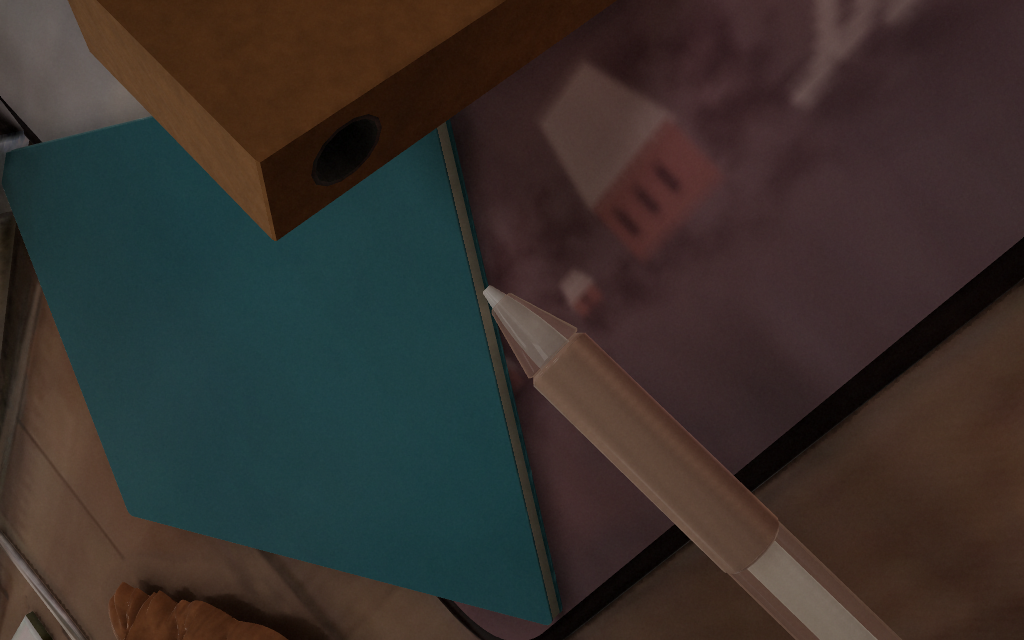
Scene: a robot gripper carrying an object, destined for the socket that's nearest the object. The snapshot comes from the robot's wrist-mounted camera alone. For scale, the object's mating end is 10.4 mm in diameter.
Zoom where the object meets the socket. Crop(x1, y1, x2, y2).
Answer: crop(270, 40, 790, 560)
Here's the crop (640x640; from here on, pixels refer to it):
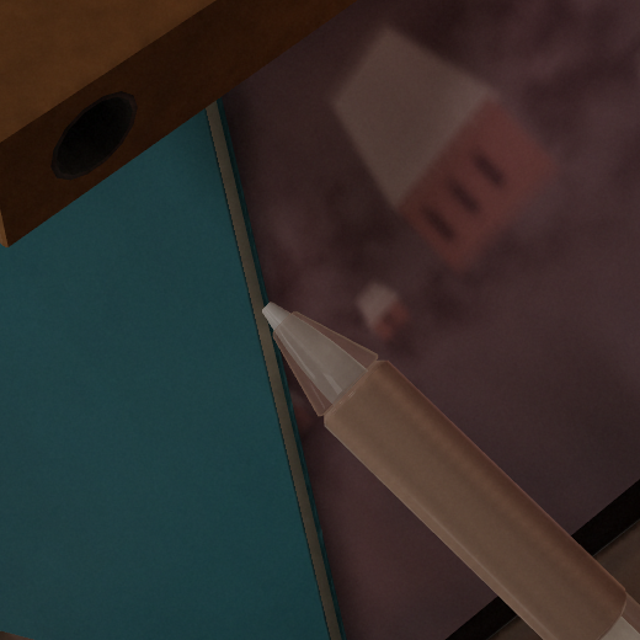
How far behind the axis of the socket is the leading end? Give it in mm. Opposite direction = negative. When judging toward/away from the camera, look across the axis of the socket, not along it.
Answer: 2.9
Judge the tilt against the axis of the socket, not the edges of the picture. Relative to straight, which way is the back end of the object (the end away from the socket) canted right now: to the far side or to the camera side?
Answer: Far side
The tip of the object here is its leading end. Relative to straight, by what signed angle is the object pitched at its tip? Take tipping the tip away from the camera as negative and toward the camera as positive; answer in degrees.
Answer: +7°
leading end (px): (266, 306)
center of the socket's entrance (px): (95, 136)
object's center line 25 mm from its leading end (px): (424, 459)
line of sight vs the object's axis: 83°
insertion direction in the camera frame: [-0.70, -0.68, 0.21]
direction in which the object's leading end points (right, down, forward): [-0.72, -0.69, 0.08]
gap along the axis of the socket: 28.5 mm
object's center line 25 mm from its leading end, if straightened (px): (424, 460)
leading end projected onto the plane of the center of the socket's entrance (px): (101, 146)
